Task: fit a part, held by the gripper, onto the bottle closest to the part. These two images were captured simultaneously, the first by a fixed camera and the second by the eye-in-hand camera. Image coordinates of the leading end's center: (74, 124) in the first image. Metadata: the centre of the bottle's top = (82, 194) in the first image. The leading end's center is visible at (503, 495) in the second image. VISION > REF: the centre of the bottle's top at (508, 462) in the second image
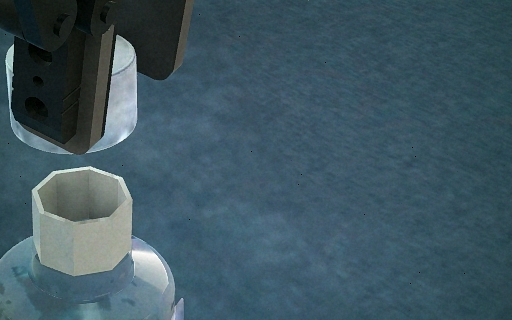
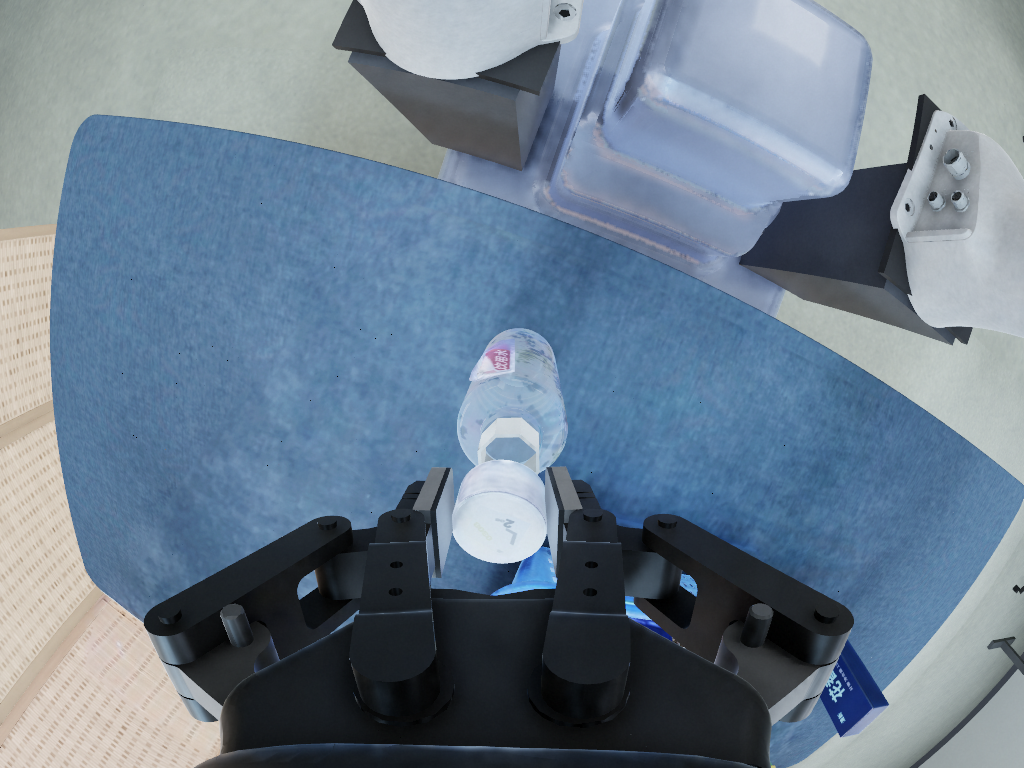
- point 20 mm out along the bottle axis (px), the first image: (82, 133)
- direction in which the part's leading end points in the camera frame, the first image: [-0.04, 0.85, 0.52]
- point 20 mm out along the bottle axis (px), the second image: (505, 486)
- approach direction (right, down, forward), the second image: [0.04, -0.30, 0.95]
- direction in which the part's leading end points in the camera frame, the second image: [0.06, -0.37, 0.93]
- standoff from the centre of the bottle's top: 21 mm
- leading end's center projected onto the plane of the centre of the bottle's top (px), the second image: (506, 468)
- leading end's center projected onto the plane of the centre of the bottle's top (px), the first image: (74, 188)
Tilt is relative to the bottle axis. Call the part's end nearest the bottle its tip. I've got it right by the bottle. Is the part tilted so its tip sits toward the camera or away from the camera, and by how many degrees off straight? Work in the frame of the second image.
Tip toward the camera, 4°
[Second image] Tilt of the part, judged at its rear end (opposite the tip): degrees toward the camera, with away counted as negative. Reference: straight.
-4°
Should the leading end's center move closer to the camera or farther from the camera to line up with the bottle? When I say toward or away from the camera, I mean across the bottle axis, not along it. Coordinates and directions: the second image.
closer
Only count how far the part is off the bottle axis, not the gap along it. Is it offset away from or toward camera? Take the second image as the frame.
Away
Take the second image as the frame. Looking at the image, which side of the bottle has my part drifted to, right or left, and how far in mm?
Left, 1 mm
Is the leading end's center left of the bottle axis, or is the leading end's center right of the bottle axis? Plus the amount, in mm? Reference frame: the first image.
left, 2 mm
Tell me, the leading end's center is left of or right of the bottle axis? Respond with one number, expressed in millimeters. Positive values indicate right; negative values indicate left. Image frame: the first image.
-2
